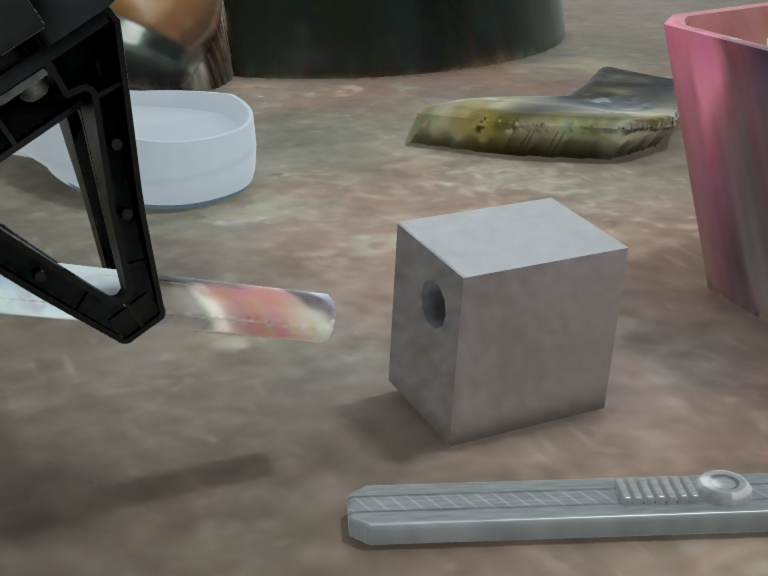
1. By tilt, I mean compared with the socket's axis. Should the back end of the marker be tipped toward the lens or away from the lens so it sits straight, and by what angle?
Away from the lens, 5°

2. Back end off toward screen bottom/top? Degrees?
Toward screen top, 15°

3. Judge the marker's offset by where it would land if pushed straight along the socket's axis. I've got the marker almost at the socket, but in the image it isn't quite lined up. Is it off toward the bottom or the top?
top

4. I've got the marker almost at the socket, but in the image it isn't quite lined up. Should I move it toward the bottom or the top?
bottom
